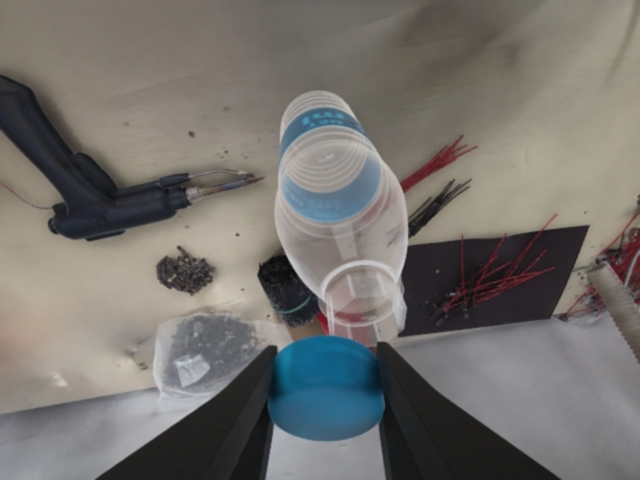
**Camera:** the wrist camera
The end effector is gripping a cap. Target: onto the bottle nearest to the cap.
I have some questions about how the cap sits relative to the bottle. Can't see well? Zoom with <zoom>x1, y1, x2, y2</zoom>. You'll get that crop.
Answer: <zoom>210, 200, 490, 480</zoom>
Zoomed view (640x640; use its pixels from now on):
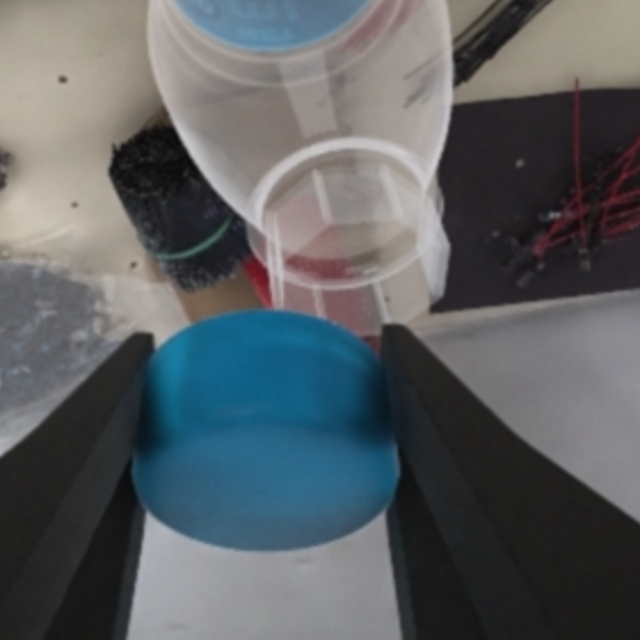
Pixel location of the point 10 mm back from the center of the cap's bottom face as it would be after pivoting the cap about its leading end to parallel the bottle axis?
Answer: [272, 457]
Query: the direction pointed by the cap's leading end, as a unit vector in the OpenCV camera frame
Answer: [0.01, -0.58, 0.82]
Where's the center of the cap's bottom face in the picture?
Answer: [264, 387]
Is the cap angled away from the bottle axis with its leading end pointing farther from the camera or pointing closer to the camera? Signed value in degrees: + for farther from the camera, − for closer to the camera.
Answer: 0
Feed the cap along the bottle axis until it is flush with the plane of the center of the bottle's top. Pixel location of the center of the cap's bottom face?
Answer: [256, 313]
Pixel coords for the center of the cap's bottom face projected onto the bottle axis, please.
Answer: [378, 353]
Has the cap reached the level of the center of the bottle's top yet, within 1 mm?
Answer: No
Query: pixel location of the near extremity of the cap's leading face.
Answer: [244, 308]
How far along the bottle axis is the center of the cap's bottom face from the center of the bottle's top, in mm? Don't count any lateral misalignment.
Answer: 12.7 mm
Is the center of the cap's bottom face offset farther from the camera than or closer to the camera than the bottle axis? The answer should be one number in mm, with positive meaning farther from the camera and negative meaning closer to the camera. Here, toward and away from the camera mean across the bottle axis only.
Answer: 3.2
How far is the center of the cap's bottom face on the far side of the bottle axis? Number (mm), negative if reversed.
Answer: 3.2
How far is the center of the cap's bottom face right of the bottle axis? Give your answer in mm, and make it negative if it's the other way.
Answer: -15.7
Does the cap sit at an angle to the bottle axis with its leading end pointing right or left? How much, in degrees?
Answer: Right, 5°
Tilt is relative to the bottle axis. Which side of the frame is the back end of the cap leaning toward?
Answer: Left
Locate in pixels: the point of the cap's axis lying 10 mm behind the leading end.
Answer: [265, 459]
